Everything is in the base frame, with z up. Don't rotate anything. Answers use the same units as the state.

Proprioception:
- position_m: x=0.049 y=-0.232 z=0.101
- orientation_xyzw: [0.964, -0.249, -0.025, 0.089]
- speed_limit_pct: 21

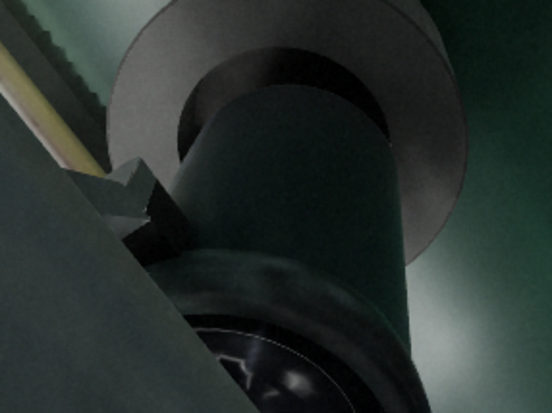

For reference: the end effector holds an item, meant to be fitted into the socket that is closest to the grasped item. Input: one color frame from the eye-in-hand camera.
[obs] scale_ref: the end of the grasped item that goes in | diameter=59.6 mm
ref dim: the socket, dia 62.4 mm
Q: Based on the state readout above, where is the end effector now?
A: x=0.049 y=-0.232 z=0.101
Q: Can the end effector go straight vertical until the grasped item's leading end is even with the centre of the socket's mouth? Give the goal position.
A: x=0.049 y=-0.232 z=0.097
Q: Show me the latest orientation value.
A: [0.964, -0.249, -0.025, 0.089]
